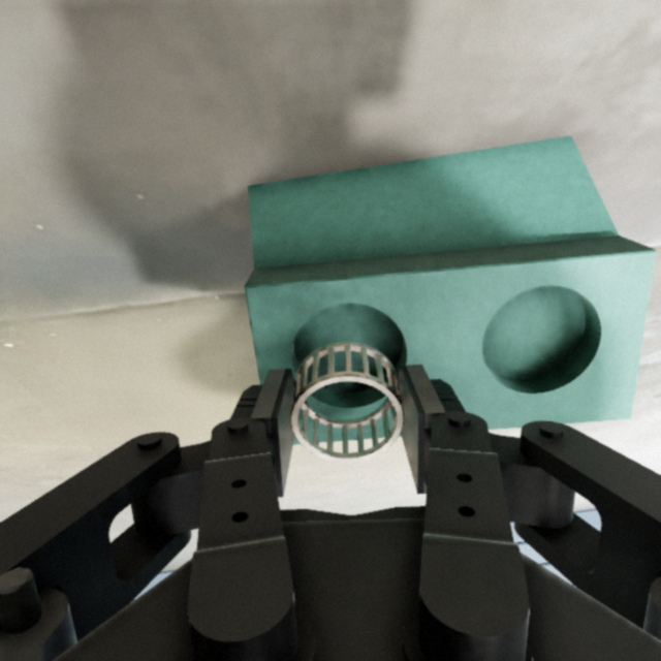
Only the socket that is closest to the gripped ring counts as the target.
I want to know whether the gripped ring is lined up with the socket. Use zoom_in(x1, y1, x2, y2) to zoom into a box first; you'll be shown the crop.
zoom_in(180, 280, 430, 530)
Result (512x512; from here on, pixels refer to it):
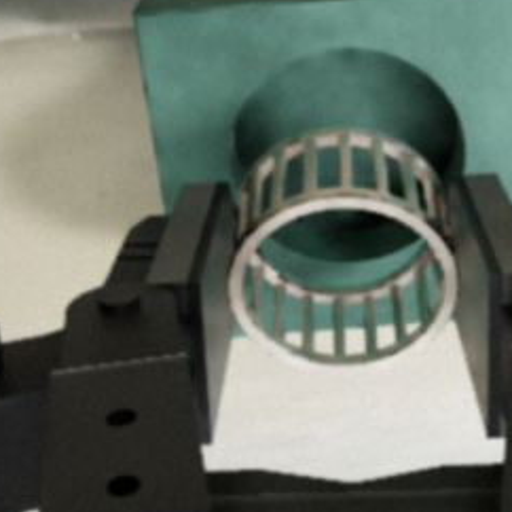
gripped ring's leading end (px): (340, 215)
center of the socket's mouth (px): (347, 159)
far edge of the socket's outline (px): (353, 262)
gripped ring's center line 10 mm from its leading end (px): (341, 255)
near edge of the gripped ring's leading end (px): (334, 125)
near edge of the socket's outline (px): (340, 47)
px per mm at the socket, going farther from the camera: 5.6
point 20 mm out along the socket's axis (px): (351, 218)
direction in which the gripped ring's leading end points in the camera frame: [0.00, -0.51, 0.86]
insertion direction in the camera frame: [0.00, -0.38, 0.93]
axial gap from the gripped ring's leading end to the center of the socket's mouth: 7.3 mm
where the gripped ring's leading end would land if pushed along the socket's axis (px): (339, 193)
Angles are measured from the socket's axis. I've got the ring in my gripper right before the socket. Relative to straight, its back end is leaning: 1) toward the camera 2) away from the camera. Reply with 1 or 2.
2
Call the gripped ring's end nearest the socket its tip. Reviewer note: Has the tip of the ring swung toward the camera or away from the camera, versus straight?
The tip has swung 8° toward the camera.
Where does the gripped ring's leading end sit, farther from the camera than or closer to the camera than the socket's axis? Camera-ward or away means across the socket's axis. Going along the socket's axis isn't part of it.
farther
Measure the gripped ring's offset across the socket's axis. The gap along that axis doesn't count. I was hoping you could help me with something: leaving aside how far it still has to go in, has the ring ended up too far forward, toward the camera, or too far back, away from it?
back
